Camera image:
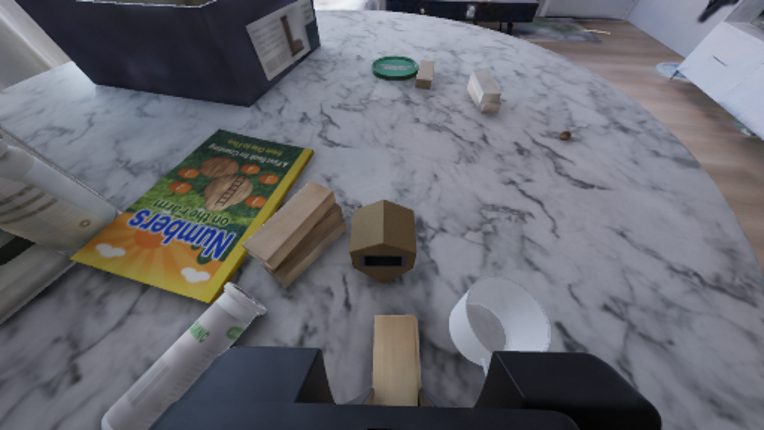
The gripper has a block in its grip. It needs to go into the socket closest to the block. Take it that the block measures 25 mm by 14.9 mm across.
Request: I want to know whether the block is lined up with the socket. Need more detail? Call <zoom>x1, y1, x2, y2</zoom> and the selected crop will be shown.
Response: <zoom>250, 180, 500, 430</zoom>
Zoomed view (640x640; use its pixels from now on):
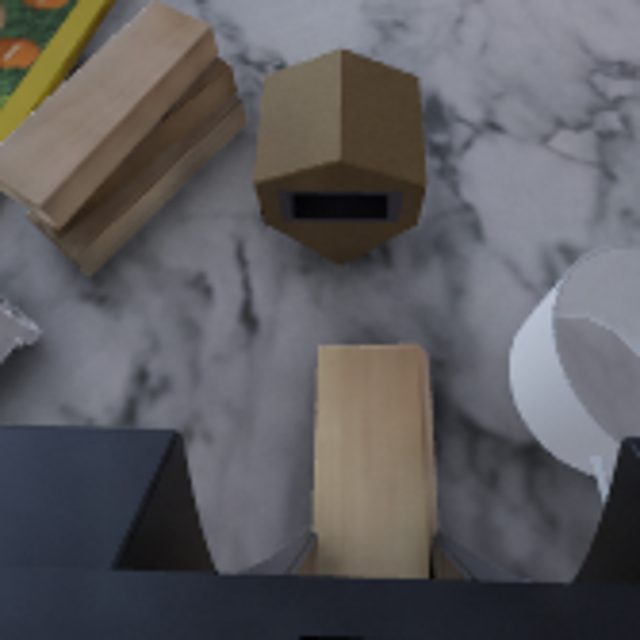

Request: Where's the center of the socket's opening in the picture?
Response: (340, 207)

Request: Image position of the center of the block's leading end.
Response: (374, 349)

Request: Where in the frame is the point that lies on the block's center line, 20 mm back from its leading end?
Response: (375, 442)

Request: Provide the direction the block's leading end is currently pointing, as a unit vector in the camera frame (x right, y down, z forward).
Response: [0.02, -0.85, 0.52]

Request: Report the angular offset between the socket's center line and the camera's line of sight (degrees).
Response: 65

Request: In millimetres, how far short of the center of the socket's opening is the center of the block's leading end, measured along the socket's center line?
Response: 32.3 mm

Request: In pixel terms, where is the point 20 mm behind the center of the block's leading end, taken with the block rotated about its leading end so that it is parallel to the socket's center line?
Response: (376, 442)

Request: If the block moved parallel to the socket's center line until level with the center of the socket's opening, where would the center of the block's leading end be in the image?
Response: (371, 226)

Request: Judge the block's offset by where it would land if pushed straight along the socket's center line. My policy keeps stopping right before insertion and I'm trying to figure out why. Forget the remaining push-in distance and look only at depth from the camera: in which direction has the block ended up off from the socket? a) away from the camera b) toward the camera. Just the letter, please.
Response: a

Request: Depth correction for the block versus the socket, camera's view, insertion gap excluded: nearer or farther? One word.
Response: nearer

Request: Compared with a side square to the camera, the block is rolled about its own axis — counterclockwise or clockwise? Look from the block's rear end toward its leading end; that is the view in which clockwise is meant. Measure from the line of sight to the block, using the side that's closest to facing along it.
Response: counterclockwise

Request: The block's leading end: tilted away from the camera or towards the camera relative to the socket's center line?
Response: towards

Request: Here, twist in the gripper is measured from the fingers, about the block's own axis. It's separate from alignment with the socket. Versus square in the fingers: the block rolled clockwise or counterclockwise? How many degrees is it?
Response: 13° counterclockwise
